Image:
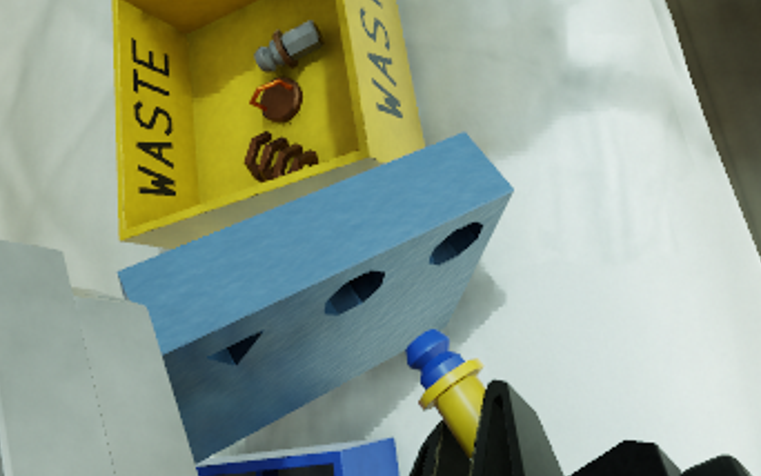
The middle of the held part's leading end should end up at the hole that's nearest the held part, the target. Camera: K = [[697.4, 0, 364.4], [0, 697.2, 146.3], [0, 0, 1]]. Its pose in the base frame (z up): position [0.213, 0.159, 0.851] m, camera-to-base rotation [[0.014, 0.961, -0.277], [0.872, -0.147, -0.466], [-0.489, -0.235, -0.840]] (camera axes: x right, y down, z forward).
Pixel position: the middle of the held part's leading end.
(420, 339)
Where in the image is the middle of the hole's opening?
(354, 293)
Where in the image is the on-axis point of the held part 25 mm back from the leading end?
(474, 418)
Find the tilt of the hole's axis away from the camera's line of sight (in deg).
70°
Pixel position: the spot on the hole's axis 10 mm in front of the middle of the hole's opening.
(372, 321)
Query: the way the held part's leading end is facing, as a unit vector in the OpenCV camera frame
[-0.54, -0.71, 0.45]
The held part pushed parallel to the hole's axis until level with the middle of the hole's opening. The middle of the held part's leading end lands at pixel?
(381, 281)
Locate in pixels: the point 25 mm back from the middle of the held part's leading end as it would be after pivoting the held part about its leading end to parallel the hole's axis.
(473, 418)
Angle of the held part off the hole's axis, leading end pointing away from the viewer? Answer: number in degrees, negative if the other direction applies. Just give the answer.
-3
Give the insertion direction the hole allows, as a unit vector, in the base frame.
[-0.81, -0.58, 0.00]
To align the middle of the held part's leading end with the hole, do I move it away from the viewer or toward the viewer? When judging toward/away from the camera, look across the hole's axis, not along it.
toward
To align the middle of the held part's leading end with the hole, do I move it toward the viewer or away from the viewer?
toward
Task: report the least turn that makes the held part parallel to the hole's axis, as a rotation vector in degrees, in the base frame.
[2, -2, 0]
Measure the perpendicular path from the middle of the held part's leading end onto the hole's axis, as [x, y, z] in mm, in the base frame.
[3.6, -5.1, 7.0]
